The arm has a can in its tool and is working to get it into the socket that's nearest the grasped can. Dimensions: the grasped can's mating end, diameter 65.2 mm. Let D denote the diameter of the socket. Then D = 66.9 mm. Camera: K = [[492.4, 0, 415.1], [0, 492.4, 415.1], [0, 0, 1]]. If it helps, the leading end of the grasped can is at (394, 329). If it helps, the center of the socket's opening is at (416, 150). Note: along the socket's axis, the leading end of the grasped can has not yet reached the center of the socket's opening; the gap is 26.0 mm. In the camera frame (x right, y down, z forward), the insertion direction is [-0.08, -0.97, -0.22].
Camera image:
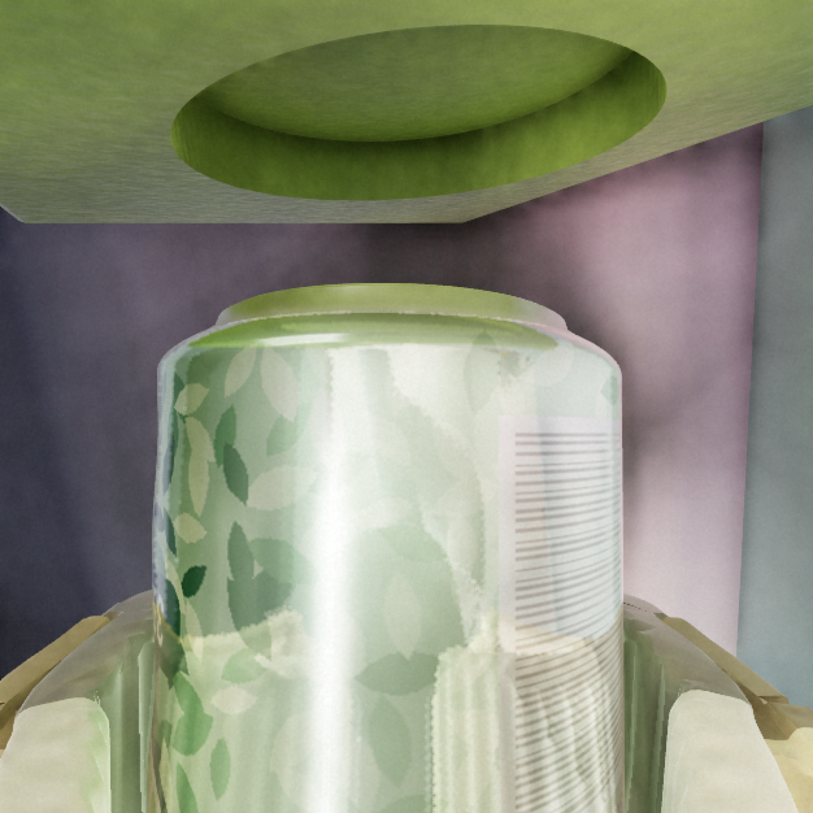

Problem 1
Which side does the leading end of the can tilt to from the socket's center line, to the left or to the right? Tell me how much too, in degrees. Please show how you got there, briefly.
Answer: Leading end at (394, 329)
50 mm back along its center line: (392, 655)
If it were straight, that would be at (419, 613)
The difference has a component of 26.0 px to the left
At about 6.04 px/mm, that's 26.0 / 6.04 = 4.3 mm
Its rear end leans asin(4.3 / 50) = 5° that way, so its leading end points to the right
Answer: Right, 5°

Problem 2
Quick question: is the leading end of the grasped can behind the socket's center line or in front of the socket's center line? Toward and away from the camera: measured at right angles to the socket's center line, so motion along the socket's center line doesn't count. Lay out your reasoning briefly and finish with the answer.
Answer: Leading end at (394, 329), socket at (416, 150)
Gap along the axis ≈ 26.0 mm
Pushed straight in, it lands at (378, 147)
Its miss has a component of 6.1 px toward the viewer
Scale that way ≈ 2.11 px/mm
Offset = 6.1 / 2.11 = 2.9 mm
Answer: In front

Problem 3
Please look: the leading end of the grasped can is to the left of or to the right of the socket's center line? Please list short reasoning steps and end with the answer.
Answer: Leading end at (394, 329), socket at (416, 150)
Gap along the axis ≈ 26.0 mm
Pushed straight in, it lands at (378, 147)
Its miss has a component of 37.7 px to the left
Scale that way ≈ 6.8 px/mm
Offset = 37.7 / 6.8 = 5.5 mm
Answer: Left

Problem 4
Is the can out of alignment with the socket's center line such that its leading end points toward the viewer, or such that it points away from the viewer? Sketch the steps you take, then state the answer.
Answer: If it were straight, the can would be seen about 93° from end-on
It's seen about 78° from end-on
Its rear end leans 93 - 78 = 15° toward the viewer, so its leading end points away from the viewer
Answer: Away

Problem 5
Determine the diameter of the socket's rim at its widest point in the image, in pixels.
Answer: 498 px

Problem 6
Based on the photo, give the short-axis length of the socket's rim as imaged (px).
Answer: 169 px

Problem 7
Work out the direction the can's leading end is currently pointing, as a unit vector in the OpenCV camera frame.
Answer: [0.01, -1.00, 0.03]

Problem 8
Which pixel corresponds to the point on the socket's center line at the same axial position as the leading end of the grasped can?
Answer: (429, 326)
